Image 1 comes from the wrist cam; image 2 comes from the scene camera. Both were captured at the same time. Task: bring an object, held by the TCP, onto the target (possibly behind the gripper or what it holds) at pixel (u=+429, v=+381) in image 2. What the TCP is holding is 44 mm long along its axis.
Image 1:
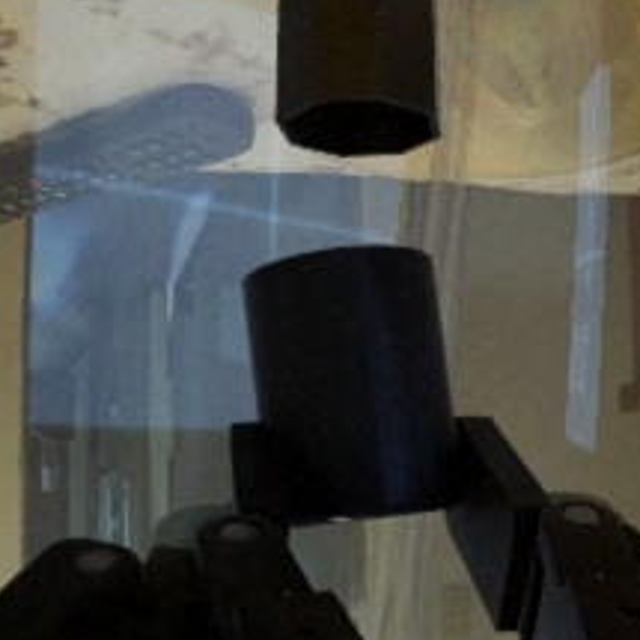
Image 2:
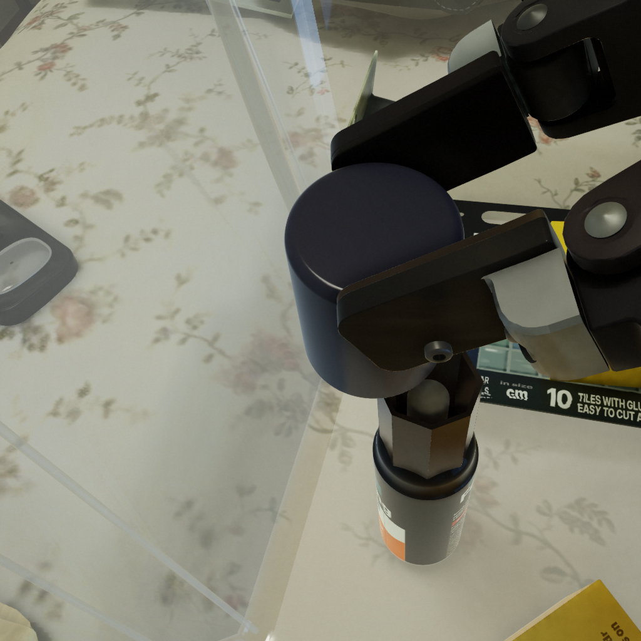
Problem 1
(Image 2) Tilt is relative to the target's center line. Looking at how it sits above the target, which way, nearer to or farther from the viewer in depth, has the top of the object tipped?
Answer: Toward the viewer

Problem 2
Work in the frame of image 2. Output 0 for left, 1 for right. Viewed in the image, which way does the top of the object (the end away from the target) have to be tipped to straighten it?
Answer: 0

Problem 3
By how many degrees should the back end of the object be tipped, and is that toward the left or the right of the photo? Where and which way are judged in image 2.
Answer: 3°, toward the left.

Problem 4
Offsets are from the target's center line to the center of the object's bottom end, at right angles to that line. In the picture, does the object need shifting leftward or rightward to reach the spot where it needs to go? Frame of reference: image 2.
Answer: It needs shifting rightward.

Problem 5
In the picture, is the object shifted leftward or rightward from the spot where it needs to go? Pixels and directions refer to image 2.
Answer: It's shifted leftward.
